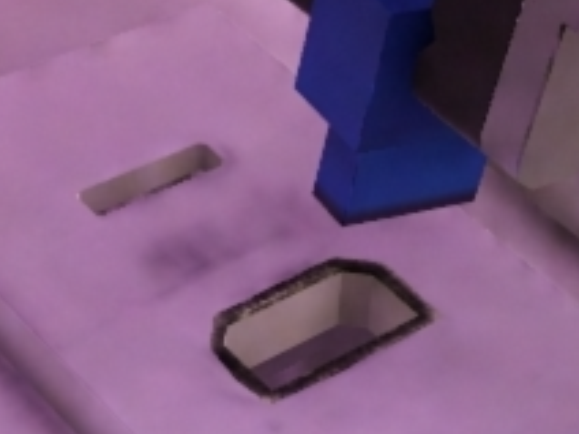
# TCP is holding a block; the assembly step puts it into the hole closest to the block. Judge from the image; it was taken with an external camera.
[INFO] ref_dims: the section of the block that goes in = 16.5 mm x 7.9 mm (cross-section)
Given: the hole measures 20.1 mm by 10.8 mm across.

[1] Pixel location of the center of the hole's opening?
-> [317, 321]
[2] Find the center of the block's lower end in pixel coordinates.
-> [389, 192]
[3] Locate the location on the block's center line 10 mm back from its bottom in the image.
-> [411, 110]
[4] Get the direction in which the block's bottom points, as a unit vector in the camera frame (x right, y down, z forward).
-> [-0.25, 0.75, 0.61]
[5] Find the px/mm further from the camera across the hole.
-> 6.6
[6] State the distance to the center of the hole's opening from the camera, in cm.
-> 19.1 cm
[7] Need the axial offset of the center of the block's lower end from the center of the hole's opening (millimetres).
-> 13.2
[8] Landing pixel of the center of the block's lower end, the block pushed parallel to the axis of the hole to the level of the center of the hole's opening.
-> [379, 287]
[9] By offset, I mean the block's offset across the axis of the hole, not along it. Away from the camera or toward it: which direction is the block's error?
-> Away from the camera.
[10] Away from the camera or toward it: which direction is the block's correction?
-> Toward the camera.
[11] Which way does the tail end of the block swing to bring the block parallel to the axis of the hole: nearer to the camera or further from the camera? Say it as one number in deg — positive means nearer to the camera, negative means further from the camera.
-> +5
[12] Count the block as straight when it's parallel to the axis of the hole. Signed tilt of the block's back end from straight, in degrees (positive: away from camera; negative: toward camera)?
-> +5°
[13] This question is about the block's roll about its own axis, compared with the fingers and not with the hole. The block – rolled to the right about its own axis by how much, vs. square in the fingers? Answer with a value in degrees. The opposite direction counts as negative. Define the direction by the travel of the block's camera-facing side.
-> -9
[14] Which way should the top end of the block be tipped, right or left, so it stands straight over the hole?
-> It should be tipped left.
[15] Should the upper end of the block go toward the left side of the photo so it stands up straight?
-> Yes
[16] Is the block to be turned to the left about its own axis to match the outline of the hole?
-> No
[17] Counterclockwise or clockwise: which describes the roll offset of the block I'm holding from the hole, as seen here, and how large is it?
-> Clockwise, 7°.
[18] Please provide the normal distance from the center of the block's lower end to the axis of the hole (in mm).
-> 8.7
